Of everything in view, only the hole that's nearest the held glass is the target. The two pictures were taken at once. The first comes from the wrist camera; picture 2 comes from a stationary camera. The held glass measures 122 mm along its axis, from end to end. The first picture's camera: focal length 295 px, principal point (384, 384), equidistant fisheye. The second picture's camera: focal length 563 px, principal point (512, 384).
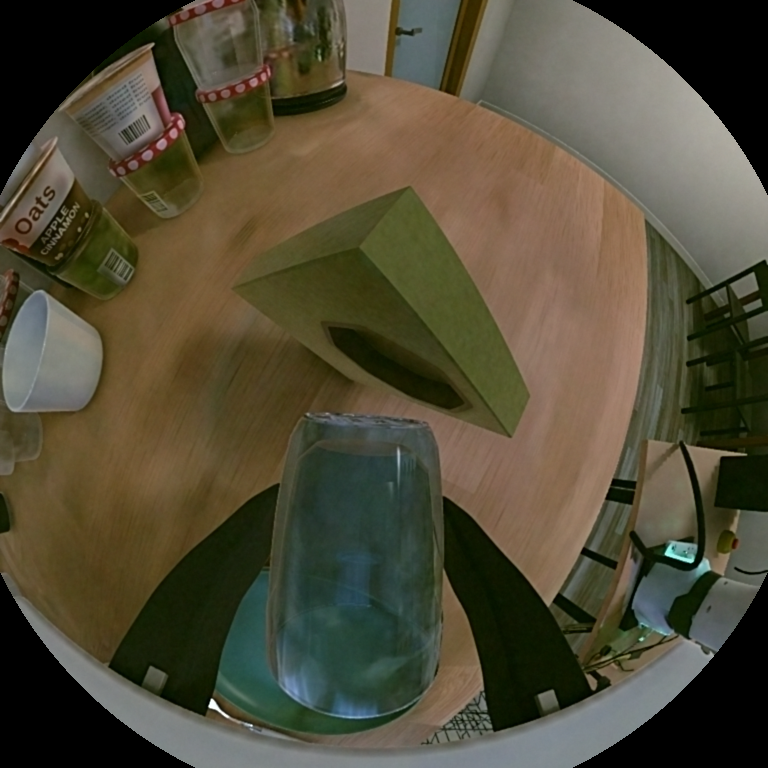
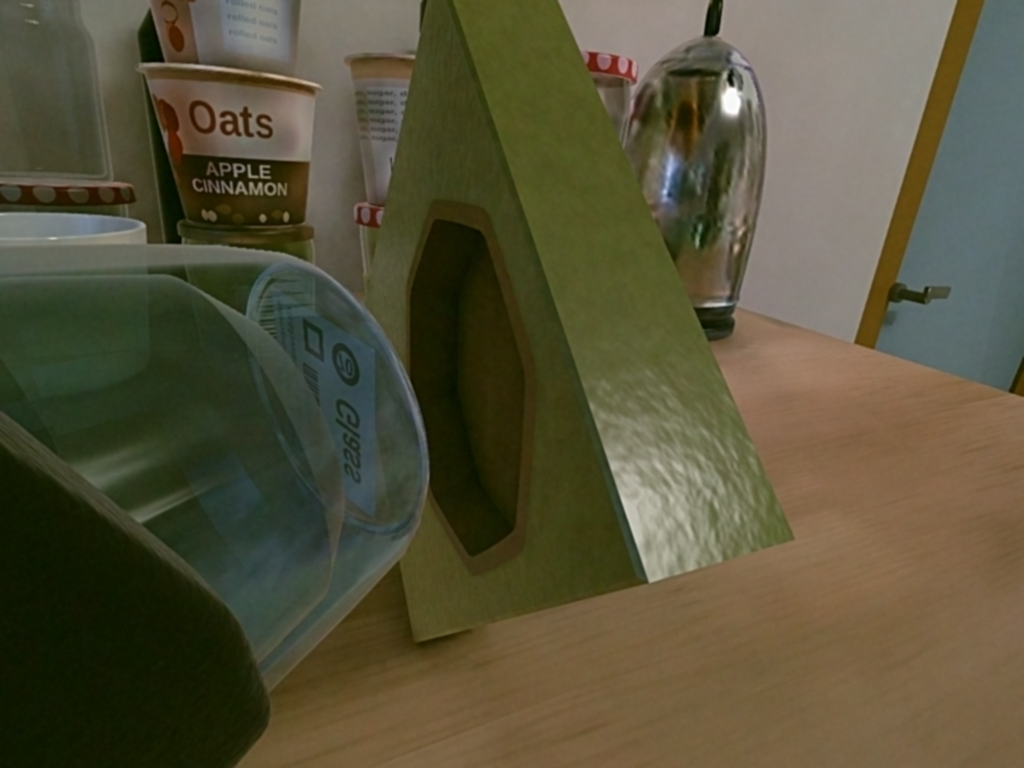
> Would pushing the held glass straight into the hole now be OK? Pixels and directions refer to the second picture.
No. Tilt the held glass's rear end 16.6° up in the image and 21.8° away from the camera, pivoting on its leading end. Then guide it straight in.
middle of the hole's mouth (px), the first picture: (393, 371)
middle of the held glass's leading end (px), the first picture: (365, 417)
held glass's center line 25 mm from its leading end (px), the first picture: (361, 481)
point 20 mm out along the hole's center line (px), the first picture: (367, 416)
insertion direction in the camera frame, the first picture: [0.49, -0.85, 0.18]
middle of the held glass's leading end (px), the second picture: (331, 402)
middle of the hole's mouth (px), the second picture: (452, 387)
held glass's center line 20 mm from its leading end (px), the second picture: (208, 456)
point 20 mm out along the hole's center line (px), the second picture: (335, 399)
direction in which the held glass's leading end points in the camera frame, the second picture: [0.63, -0.35, 0.69]
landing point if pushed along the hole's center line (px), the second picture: (451, 389)
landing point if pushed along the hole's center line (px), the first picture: (392, 371)

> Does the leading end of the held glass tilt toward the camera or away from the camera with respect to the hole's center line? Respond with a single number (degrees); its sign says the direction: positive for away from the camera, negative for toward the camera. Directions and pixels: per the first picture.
-7.3

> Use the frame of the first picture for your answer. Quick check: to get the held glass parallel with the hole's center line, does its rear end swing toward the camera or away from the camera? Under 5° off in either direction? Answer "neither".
toward

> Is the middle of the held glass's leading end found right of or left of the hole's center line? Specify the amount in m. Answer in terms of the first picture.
left, 0.0004 m
